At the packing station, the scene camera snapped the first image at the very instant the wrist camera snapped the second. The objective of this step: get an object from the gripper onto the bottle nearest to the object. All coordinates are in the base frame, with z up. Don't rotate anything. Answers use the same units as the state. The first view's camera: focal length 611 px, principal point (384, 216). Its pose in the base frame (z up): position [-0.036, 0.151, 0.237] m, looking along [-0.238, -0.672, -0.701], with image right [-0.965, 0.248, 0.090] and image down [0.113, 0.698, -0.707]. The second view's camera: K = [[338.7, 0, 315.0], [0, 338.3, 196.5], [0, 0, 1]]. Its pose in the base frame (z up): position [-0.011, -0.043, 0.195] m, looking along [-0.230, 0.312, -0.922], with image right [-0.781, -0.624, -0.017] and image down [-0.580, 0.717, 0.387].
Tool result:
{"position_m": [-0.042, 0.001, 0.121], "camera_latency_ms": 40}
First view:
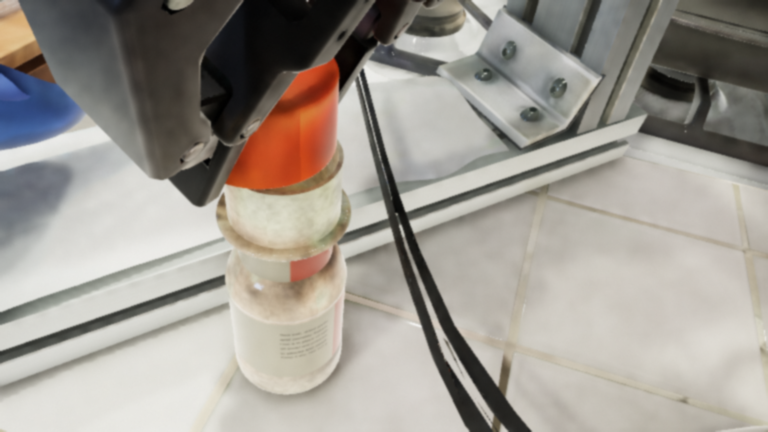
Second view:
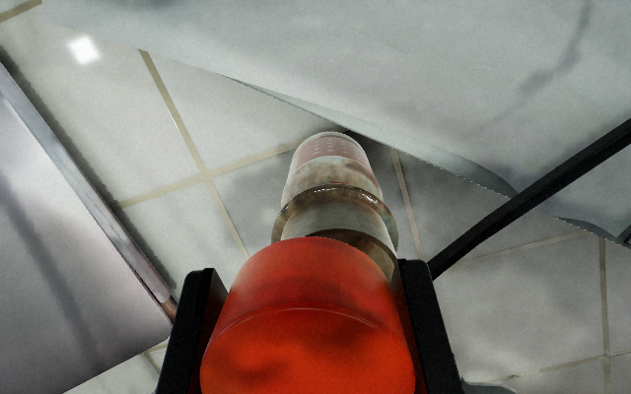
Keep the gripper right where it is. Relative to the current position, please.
[0.000, 0.000, 0.000]

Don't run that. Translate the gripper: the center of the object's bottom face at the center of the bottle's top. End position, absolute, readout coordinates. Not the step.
[-0.048, -0.003, 0.112]

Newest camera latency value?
40 ms
